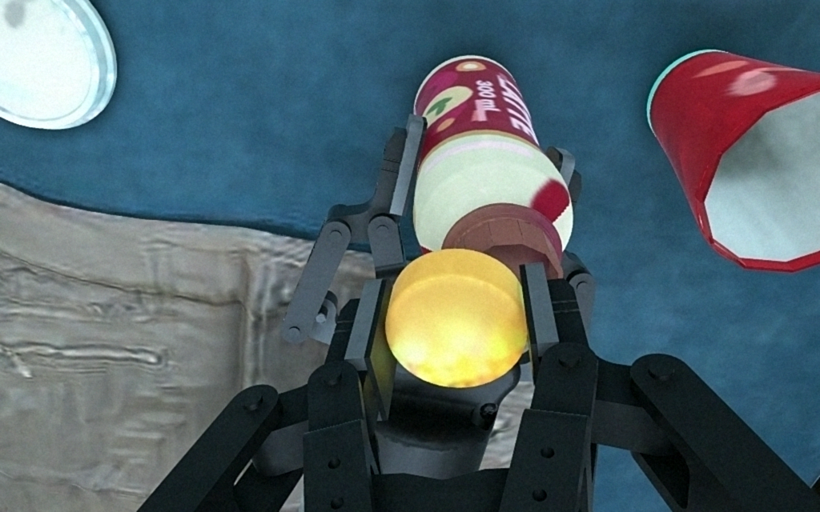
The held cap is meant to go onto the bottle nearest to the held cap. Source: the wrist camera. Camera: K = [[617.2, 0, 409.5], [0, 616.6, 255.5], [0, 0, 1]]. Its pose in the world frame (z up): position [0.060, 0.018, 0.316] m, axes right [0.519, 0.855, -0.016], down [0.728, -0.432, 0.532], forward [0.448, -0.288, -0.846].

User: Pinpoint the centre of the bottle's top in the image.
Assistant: [507, 288]
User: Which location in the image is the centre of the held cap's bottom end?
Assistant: [458, 301]
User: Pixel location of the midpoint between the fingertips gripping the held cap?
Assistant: [457, 308]
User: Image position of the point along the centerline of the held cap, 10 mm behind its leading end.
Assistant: [457, 322]
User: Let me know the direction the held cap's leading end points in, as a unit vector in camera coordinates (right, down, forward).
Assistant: [0.09, -0.52, 0.85]
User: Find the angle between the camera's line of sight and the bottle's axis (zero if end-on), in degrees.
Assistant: 36
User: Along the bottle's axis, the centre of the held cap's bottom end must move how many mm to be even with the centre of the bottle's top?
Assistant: 4 mm
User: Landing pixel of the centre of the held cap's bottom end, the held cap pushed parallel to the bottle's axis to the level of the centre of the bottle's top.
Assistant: [457, 293]
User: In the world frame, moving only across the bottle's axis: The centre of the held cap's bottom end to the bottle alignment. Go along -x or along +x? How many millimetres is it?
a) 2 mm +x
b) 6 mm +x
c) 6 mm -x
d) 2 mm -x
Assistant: b
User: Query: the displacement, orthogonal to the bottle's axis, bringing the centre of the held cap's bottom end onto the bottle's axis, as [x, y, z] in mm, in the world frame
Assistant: [5.7, 13.5, 0.0]
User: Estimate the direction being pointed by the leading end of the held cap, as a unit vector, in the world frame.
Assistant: [0.05, 0.06, -1.00]
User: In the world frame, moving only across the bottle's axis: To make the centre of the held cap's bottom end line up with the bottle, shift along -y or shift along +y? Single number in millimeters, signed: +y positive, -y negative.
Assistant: 14
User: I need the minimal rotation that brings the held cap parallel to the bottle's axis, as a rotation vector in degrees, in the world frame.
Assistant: [-3, 3, 0]
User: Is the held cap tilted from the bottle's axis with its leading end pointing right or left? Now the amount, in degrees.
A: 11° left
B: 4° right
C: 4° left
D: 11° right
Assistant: B
